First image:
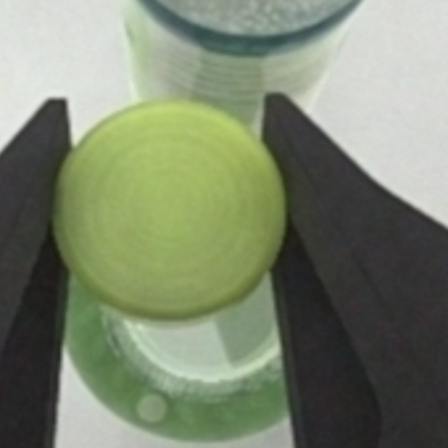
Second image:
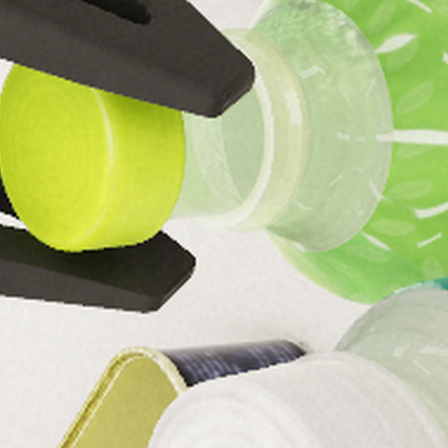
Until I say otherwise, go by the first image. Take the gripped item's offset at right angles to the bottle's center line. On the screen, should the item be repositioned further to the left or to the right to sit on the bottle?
It should be repositioned further to the right.
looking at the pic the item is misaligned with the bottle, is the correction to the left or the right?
to the right
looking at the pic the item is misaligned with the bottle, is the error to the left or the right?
to the left
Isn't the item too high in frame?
Yes
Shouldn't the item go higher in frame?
No
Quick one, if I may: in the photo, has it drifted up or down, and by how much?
Up, 9.0 mm
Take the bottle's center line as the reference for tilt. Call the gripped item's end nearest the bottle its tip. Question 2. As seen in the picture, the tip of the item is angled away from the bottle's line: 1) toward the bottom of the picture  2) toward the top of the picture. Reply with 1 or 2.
1
